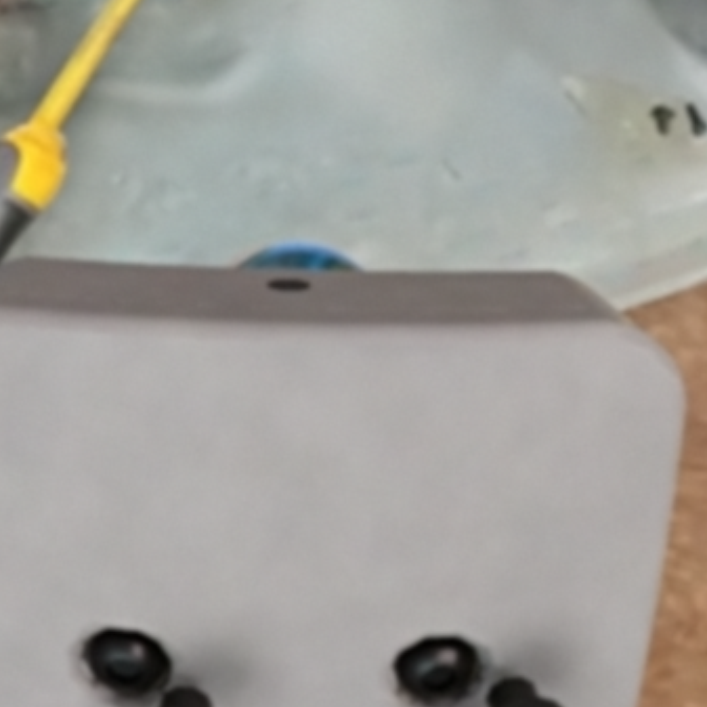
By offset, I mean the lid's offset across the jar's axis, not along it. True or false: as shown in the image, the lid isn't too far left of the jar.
True

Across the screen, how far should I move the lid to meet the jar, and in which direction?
5.3 mm to the left

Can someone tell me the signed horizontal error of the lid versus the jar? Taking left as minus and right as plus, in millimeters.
+5.3 mm

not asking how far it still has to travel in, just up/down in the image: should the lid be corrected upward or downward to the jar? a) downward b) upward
b

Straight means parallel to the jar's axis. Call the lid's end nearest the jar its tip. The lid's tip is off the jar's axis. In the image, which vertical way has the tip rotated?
Up
